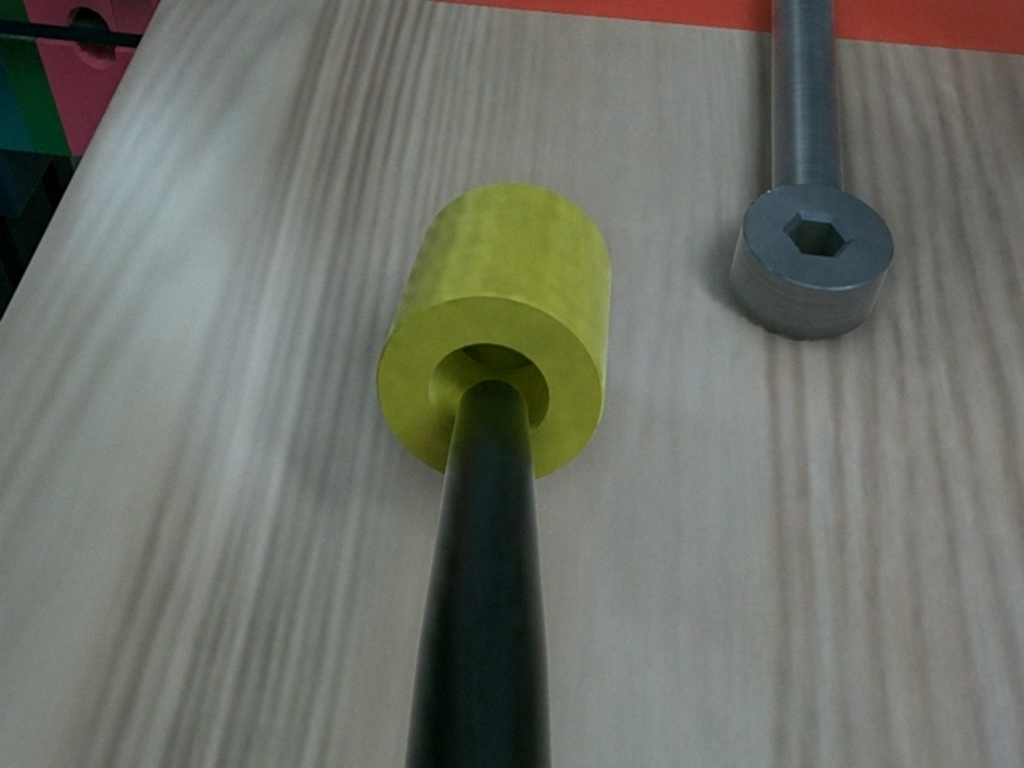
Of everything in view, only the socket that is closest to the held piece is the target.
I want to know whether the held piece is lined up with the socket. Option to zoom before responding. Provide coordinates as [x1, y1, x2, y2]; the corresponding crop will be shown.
[350, 290, 660, 600]
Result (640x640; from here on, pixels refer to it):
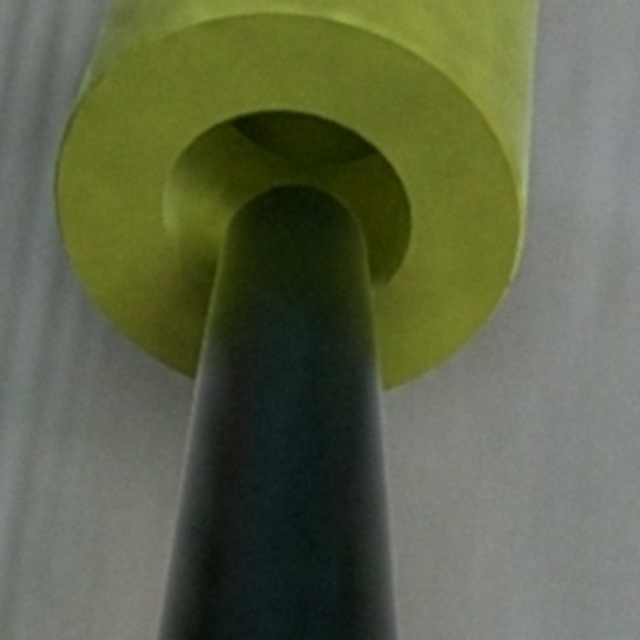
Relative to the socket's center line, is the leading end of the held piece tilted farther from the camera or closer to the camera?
farther
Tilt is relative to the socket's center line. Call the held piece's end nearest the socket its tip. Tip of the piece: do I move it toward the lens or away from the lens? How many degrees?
Toward the lens, 4.9°
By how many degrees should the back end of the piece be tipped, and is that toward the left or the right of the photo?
4.4°, toward the left.
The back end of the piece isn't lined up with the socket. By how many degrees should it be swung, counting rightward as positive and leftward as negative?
-4.4°
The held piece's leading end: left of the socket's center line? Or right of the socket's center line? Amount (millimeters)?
0.6 mm right
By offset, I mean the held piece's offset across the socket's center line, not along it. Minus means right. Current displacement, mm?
-0.6 mm
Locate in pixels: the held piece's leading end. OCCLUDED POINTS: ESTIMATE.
x=294, y=231
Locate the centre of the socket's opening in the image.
x=286, y=217
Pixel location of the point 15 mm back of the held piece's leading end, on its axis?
x=289, y=374
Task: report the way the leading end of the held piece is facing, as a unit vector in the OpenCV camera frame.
[0.01, -0.48, 0.88]
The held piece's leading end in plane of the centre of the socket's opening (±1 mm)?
yes
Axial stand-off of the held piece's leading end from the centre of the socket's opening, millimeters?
0.4 mm
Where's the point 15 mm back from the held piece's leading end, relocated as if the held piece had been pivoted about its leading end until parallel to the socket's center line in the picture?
x=263, y=390
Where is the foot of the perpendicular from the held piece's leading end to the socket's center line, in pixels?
x=285, y=221
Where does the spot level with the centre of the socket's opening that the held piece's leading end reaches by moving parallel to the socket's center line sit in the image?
x=295, y=227
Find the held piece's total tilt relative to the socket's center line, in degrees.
6.6
